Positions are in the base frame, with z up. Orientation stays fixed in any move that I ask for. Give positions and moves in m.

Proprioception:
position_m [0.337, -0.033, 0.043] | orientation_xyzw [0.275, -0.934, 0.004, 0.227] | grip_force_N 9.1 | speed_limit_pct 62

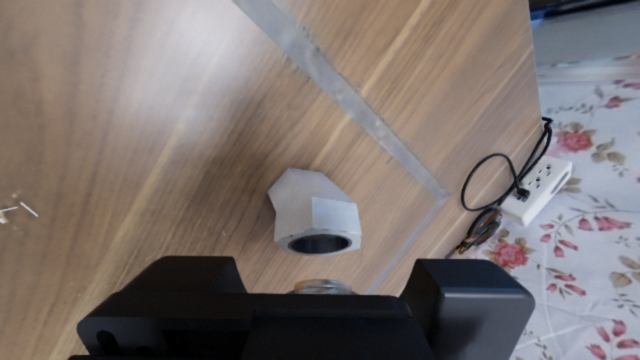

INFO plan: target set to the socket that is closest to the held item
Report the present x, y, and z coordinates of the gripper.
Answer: [0.337, -0.033, 0.043]
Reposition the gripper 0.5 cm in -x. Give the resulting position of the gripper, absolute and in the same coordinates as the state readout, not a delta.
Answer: [0.332, -0.033, 0.043]
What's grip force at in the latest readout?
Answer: 9.1 N
